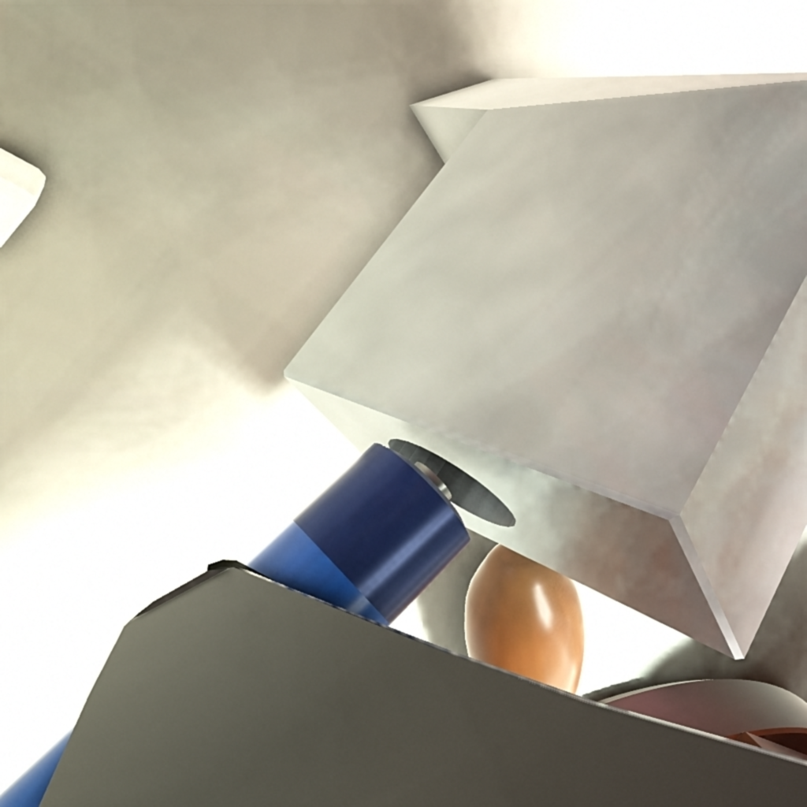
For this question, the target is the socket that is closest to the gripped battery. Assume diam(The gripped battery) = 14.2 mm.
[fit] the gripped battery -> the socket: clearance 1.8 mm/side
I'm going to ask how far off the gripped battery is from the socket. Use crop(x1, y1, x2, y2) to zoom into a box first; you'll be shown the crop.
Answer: crop(290, 320, 710, 740)
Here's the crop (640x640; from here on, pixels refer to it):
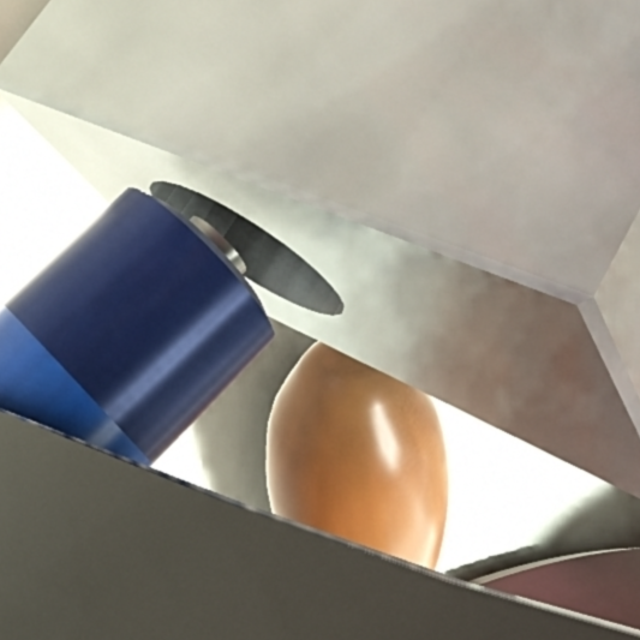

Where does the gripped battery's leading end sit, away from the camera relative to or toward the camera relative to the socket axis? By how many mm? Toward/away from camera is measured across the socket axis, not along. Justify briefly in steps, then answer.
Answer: Leading end at (219, 243), socket at (244, 249)
Gap along the axis ≈ 2.7 mm
Pushed straight in, it lands at (239, 212)
Its miss has a component of 28.7 px toward the camera
Scale that way ≈ 3.12 px/mm
Offset = 28.7 / 3.12 = 9.2 mm
So: 9.2 mm toward

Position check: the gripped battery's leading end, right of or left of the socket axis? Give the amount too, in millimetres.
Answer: 1.8 mm left
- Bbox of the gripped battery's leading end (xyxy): [158, 179, 282, 306]
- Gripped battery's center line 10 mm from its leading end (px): (113, 347)
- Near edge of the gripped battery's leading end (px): (228, 226)
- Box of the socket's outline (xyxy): [149, 180, 344, 315]
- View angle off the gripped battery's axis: 79 degrees
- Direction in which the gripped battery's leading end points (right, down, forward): [0.71, -0.66, 0.24]
